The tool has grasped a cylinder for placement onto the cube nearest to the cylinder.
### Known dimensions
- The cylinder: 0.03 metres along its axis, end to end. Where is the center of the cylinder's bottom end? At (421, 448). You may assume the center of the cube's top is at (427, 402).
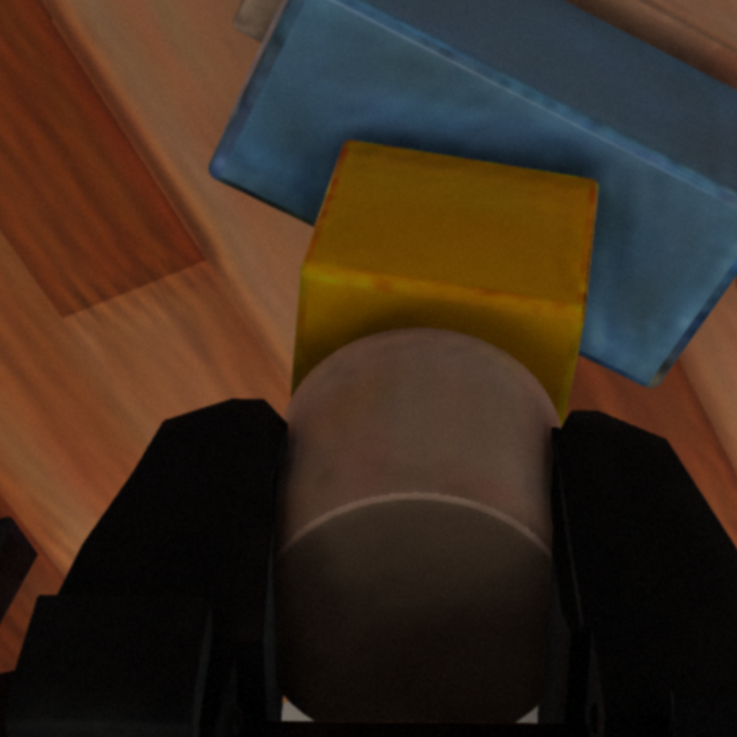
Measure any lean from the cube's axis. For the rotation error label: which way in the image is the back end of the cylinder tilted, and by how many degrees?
Right, 6°
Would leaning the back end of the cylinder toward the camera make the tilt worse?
Yes
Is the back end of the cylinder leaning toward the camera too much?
Yes
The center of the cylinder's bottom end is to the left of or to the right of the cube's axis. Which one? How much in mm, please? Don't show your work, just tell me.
right, 0.3 mm
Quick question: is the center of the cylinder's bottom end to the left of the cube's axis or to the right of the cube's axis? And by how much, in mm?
right, 0.3 mm
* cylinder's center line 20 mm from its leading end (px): (419, 564)
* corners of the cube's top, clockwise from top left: (298, 265), (587, 312), (545, 527), (280, 484)
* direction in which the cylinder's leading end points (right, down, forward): [-0.01, -0.55, 0.84]
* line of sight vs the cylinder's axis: 33°
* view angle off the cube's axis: 36°
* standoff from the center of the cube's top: 8.1 mm
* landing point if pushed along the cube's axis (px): (430, 403)
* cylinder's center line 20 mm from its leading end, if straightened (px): (395, 574)
